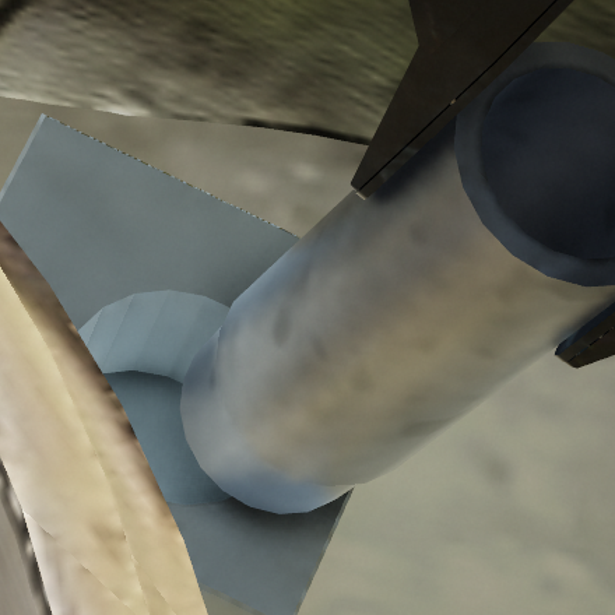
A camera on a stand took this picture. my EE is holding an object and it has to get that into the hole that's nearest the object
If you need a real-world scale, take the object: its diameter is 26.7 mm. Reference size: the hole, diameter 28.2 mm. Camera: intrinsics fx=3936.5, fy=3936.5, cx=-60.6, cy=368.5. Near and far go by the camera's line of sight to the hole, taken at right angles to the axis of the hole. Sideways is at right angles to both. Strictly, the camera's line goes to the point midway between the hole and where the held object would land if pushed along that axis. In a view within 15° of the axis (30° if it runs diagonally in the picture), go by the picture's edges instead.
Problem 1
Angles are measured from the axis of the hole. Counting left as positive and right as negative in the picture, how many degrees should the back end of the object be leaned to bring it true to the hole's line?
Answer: 11°
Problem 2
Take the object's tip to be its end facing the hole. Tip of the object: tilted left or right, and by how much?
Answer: Left by 11°
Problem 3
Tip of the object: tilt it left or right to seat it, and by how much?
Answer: Right by 11°
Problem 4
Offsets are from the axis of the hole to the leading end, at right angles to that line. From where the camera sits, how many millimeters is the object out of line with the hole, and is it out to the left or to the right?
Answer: 11 mm, to the right
